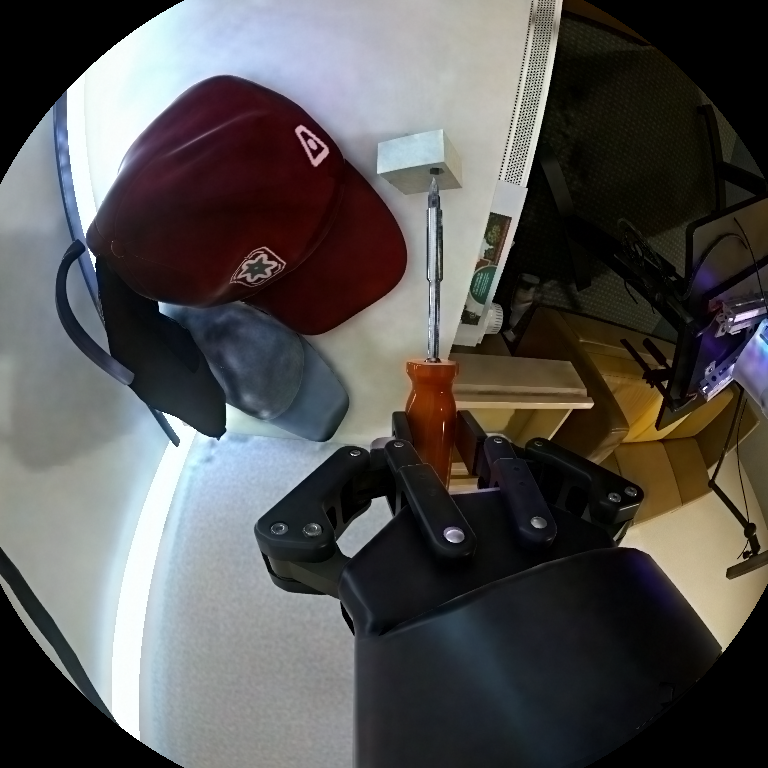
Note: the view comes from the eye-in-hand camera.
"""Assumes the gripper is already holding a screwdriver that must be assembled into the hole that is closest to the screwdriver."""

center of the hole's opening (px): [435, 171]
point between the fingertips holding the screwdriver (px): [430, 425]
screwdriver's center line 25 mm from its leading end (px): [434, 216]
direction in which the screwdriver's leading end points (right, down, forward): [0.01, -0.98, -0.21]
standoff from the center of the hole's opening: 5.8 mm
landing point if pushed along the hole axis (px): [433, 169]
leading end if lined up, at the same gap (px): [436, 179]
